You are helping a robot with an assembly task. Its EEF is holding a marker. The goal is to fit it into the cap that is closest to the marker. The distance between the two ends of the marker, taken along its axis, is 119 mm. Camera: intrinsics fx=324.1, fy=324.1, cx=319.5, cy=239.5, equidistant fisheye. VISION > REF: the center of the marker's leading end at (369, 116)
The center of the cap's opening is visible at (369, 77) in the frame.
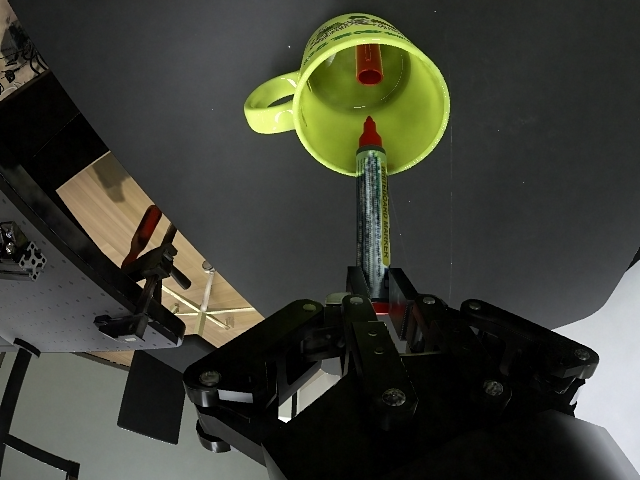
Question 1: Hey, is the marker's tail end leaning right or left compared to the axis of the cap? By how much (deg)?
0°
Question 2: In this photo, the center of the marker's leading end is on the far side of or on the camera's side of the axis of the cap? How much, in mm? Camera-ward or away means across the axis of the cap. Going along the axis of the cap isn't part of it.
far side, 2.5 mm
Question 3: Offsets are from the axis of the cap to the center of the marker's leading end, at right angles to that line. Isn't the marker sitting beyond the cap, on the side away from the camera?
Yes
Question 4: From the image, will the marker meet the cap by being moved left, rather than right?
No
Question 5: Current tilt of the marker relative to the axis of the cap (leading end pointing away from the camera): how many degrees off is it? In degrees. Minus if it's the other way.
3
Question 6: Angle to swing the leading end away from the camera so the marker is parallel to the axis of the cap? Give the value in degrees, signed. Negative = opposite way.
-3
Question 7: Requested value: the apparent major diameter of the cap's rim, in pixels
23 px
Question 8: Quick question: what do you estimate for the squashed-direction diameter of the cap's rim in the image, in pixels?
14 px
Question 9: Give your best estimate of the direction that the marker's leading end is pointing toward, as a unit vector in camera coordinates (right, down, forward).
[0.03, -0.97, 0.25]
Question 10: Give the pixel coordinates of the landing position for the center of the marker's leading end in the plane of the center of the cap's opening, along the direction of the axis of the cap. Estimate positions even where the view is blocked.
(367, 79)
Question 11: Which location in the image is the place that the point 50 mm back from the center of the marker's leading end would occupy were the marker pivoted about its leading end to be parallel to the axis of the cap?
(371, 189)
